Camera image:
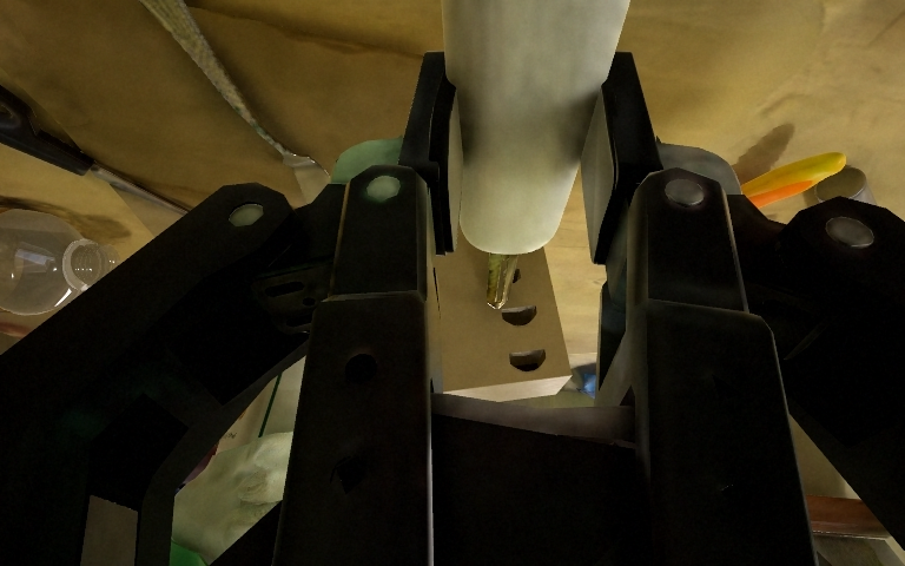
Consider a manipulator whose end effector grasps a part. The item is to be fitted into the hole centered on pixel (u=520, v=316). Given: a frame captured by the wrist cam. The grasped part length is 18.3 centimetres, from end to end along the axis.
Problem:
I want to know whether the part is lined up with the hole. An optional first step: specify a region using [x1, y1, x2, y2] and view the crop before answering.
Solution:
[440, 280, 560, 400]
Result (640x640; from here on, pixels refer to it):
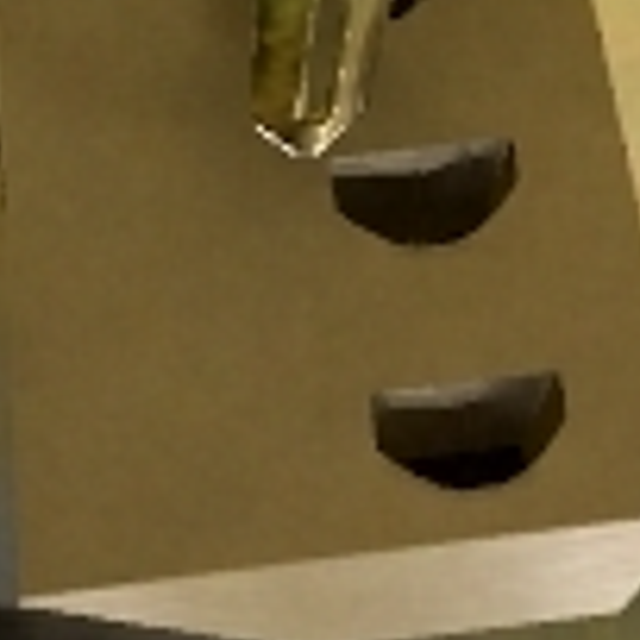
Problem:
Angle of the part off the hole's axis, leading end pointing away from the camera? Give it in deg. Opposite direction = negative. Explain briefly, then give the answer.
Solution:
Leading end at [308, 152]
30 mm back along its center line: [326, 7]
If it were straight, that would be at [327, 8]
The difference has a component of 0.4 px farther from the camera
At about 12.82 px/mm, that's 0.4 / 12.82 = 0.0 mm
Its rear end leans asin(0.0 / 30) = 0° that way
So: 0
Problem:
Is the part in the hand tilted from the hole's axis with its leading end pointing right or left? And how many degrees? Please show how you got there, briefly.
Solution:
Leading end at [308, 152]
30 mm back along its center line: [326, 7]
If it were straight, that would be at [327, 8]
The difference has a component of 0.8 px left
At about 14.03 px/mm, that's 0.8 / 14.03 = 0.1 mm
Its rear end leans asin(0.1 / 30) = 0° that way
So: 0°
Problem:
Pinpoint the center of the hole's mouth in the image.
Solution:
[428, 196]
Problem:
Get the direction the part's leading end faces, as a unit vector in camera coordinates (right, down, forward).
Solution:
[0.04, 0.39, 0.92]
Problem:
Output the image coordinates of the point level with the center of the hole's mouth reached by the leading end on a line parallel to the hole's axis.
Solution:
[307, 158]
